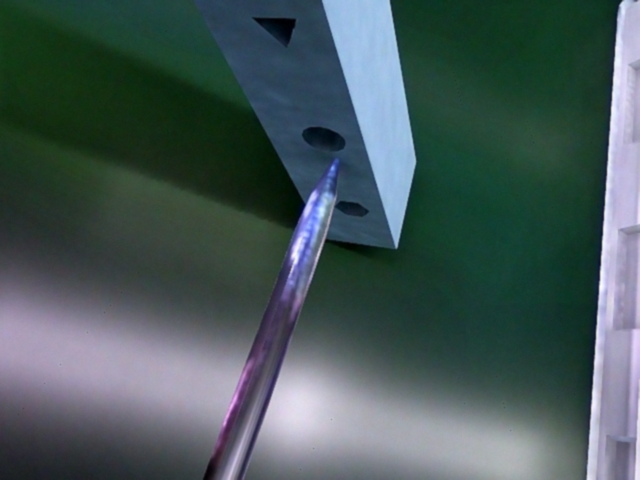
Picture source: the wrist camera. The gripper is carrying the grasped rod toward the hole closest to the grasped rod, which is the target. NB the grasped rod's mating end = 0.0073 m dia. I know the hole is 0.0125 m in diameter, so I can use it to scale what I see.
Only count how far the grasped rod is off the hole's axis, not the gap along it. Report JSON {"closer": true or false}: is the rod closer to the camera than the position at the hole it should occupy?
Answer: {"closer": false}

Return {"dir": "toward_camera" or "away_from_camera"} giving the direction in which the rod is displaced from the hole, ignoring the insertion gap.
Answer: {"dir": "away_from_camera"}

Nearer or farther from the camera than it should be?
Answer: farther

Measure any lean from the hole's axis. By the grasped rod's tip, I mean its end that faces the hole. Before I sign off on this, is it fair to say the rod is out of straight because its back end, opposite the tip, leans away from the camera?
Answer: No

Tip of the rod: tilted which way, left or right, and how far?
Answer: 4° to the right

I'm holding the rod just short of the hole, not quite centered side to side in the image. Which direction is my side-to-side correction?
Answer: Leftward.
